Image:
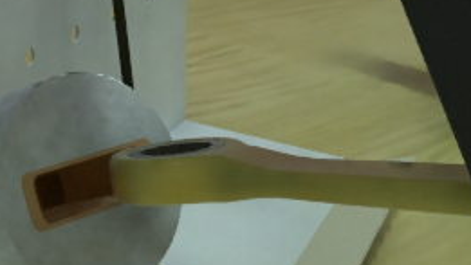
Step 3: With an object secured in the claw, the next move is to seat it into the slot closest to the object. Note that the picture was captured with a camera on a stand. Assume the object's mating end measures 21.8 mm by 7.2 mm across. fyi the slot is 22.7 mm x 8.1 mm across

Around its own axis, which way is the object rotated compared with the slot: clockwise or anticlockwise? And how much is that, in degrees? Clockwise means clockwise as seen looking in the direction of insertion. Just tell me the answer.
Clockwise, 3°
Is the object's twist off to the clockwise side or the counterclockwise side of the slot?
clockwise
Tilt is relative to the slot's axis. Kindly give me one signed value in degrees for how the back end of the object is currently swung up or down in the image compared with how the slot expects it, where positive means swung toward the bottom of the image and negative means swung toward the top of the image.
+9°
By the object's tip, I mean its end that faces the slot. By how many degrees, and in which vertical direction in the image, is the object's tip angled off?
9° up
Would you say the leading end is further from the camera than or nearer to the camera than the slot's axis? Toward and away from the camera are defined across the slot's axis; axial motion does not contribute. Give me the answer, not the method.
Further
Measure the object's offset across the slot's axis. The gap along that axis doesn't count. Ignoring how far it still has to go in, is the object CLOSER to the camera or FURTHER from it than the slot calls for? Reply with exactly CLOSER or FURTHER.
FURTHER
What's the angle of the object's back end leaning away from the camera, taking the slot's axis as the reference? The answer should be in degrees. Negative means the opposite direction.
1
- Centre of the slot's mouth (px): [94, 183]
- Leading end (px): [135, 167]
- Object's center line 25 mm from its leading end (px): [240, 174]
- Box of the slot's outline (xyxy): [31, 143, 152, 225]
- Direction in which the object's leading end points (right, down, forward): [-0.60, -0.05, 0.80]
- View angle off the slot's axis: 34°
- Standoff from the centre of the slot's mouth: 3 mm
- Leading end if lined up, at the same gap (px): [104, 181]
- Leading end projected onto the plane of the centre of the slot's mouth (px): [125, 169]
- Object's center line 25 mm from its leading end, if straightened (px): [234, 148]
